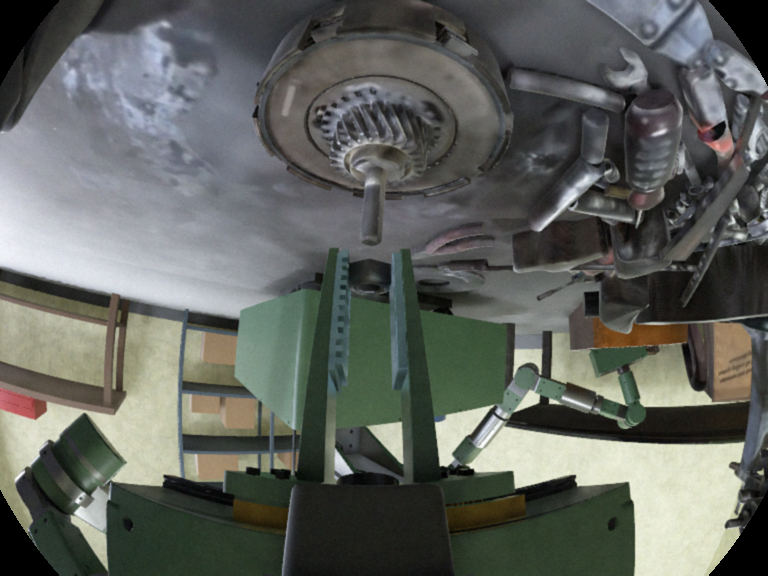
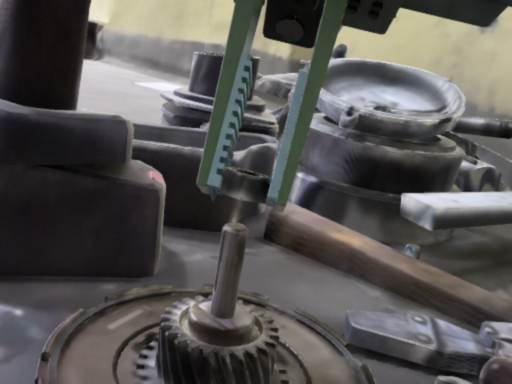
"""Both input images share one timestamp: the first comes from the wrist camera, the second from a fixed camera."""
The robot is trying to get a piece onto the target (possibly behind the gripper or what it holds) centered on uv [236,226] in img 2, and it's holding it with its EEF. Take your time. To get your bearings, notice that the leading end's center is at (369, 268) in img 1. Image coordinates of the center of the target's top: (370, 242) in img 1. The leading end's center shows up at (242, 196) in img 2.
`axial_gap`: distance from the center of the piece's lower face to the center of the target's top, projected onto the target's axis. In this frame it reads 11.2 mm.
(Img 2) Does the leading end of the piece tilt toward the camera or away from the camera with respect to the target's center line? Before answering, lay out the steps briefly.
If it were straight, the piece would be seen about 73° from end-on
It's seen about 81° from end-on
Its rear end leans 81 - 73 = 8° away from the camera, so its leading end points toward the camera
Answer: toward
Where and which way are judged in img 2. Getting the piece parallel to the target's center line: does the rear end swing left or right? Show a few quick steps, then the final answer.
Leading end at (242, 196)
10 mm back along its center line: (249, 168)
If it were straight, that would be at (247, 168)
The difference has a component of 2.2 px right
At about 2.9 px/mm, that's 2.2 / 2.9 = 0.8 mm
Its rear end leans asin(0.8 / 10) = 5° that way, so its leading end points left
Answer: left
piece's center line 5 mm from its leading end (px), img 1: (369, 280)
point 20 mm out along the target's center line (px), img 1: (366, 290)
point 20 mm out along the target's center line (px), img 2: (244, 171)
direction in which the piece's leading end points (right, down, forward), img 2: [-0.24, 0.96, 0.14]
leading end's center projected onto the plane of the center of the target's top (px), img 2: (237, 225)
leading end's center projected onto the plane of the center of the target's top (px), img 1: (371, 242)
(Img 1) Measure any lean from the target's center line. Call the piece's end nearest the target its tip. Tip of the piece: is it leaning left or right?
Left.
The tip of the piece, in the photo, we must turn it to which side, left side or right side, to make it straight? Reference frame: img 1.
right
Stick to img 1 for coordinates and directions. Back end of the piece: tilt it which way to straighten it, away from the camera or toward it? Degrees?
Away from the camera, 8°
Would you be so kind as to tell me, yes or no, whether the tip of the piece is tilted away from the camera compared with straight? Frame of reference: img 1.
Yes
